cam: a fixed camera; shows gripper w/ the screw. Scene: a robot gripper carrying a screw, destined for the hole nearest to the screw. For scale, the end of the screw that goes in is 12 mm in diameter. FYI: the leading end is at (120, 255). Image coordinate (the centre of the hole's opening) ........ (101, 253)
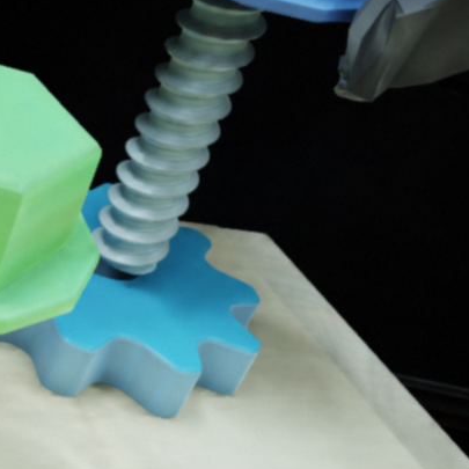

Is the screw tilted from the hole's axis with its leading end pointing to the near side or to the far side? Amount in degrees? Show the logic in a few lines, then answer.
Leading end at (120, 255)
30 mm back along its center line: (193, 78)
If it were straight, that would be at (204, 77)
The difference has a component of 5.0 px to the near side
At about 2.13 px/mm, that's 5.0 / 2.13 = 2.3 mm
Its tail end leans asin(2.3 / 30) = 4° that way, so its leading end points to the far side
Answer: far side, 4°
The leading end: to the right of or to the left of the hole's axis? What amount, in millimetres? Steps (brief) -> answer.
Leading end at (120, 255), hole at (101, 253)
Gap along the axis ≈ 1.6 mm
Pushed straight in, it lands at (116, 263)
Its miss has a component of 18.5 px right
Scale that way ≈ 6.63 px/mm
Offset = 18.5 / 6.63 = 2.8 mm
Answer: right, 2.8 mm
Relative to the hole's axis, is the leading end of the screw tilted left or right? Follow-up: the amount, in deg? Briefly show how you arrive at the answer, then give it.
Leading end at (120, 255)
30 mm back along its center line: (193, 78)
If it were straight, that would be at (204, 77)
The difference has a component of 9.7 px left
At about 7.39 px/mm, that's 9.7 / 7.39 = 1.3 mm
Its tail end leans asin(1.3 / 30) = 2° that way, so its leading end points right
Answer: right, 2°
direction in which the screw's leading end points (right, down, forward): [-0.25, 0.80, 0.55]
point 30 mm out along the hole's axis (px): (182, 78)
